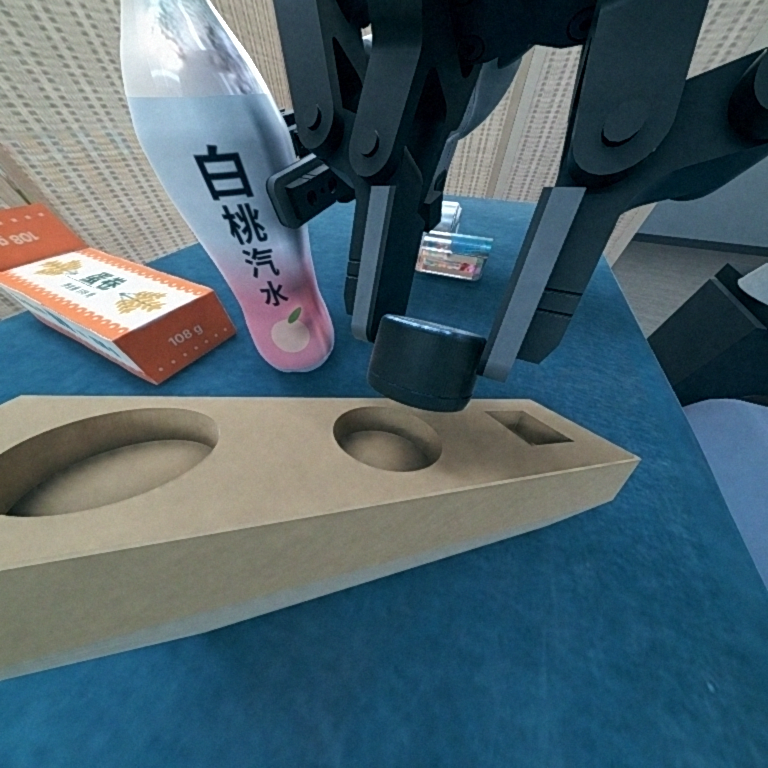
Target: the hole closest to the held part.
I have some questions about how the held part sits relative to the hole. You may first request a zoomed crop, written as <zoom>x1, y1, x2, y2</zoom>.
<zoom>210, 300, 480, 570</zoom>
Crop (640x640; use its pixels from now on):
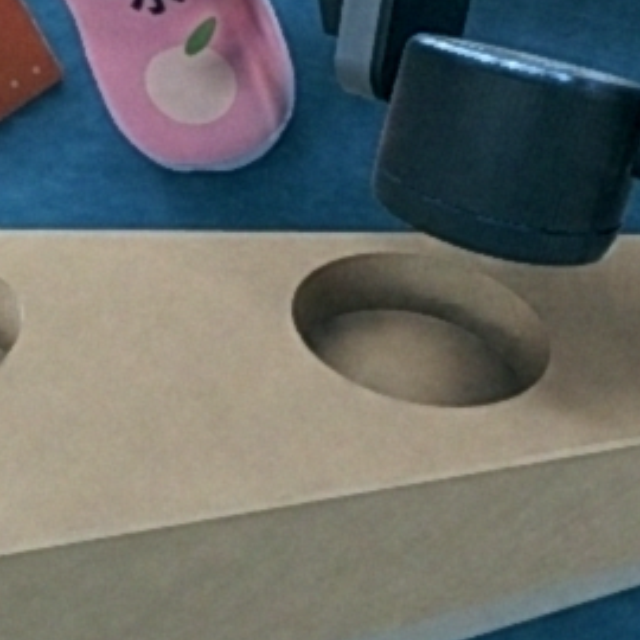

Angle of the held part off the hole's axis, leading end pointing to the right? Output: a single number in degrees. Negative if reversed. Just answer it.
-1

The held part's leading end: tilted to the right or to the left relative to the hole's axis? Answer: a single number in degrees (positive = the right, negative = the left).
-1

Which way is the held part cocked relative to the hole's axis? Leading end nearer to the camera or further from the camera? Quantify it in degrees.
3° nearer

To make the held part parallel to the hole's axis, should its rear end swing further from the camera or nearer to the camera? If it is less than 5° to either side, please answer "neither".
neither

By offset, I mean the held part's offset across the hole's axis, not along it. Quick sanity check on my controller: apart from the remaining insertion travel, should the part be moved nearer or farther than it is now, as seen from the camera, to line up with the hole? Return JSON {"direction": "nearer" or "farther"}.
{"direction": "farther"}

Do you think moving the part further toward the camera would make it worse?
Yes

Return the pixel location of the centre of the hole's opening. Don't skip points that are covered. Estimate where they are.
(422, 314)

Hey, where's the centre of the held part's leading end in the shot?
(489, 210)

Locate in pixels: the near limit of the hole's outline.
(397, 399)

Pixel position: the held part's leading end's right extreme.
(610, 241)

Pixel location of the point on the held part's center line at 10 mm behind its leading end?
(510, 134)

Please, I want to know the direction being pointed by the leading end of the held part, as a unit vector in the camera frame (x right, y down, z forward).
[-0.21, 0.92, 0.32]

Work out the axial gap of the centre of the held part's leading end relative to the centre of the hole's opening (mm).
18.0

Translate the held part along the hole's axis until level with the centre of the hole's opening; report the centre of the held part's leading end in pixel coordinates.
(460, 329)
